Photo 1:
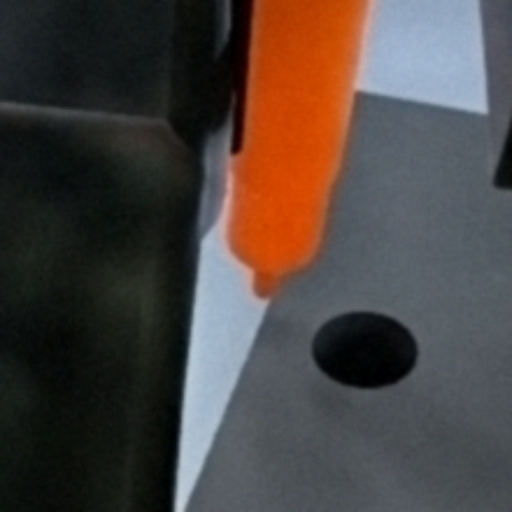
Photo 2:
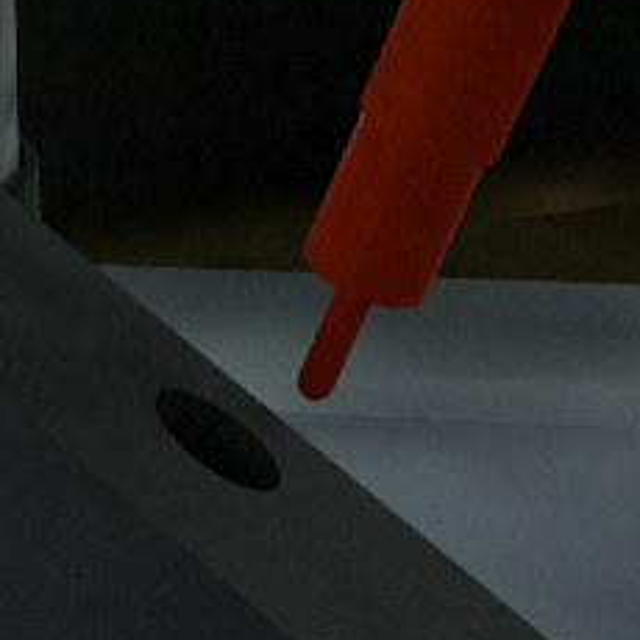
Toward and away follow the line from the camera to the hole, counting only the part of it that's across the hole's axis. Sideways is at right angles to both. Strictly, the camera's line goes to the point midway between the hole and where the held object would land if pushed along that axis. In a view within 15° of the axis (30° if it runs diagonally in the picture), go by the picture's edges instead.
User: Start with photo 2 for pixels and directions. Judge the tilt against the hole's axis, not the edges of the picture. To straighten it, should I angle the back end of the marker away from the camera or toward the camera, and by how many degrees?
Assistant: Away from the camera, 6 degrees
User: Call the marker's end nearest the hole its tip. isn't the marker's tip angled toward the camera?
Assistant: no
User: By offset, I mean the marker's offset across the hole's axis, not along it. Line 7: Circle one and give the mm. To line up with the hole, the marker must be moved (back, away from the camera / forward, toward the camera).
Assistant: Forward, toward the camera, 10 mm
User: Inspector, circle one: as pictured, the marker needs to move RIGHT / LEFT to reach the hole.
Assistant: Left
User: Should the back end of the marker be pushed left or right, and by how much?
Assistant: Right, 13°
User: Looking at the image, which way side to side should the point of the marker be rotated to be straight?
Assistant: Left
